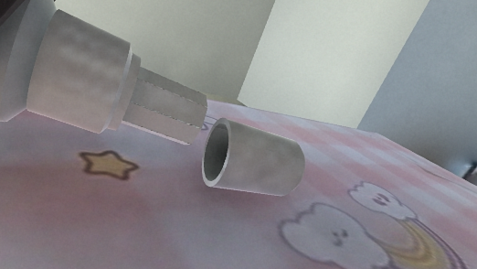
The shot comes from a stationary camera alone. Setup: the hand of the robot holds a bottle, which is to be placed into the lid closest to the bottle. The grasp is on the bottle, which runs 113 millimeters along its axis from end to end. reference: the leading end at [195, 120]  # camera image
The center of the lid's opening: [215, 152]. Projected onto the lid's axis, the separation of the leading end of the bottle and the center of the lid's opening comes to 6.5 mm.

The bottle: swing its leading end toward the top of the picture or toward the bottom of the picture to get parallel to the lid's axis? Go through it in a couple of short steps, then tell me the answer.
Leading end at [195, 120]
30 mm back along its center line: [71, 71]
If it were straight, that would be at [67, 87]
The difference has a component of 15.9 px toward the top of the picture
At about 4.65 px/mm, that's 15.9 / 4.65 = 3.4 mm
Its back end leans asin(3.4 / 30) = 7° that way, so its leading end points toward the bottom of the picture
Final answer: Up

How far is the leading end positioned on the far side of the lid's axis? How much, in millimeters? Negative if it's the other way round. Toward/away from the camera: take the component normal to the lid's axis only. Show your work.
Leading end at [195, 120], lid at [215, 152]
Gap along the axis ≈ 6.5 mm
Pushed straight in, it lands at [218, 126]
Its miss has a component of 3.2 px further from the camera
Scale that way ≈ 1.38 px/mm
Offset = 3.2 / 1.38 = 2.3 mm
Final answer: 2.3
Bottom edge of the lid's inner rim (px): [208, 180]
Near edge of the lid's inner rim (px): [226, 156]
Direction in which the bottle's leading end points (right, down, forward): [0.85, 0.28, 0.44]
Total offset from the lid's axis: 7.1 mm
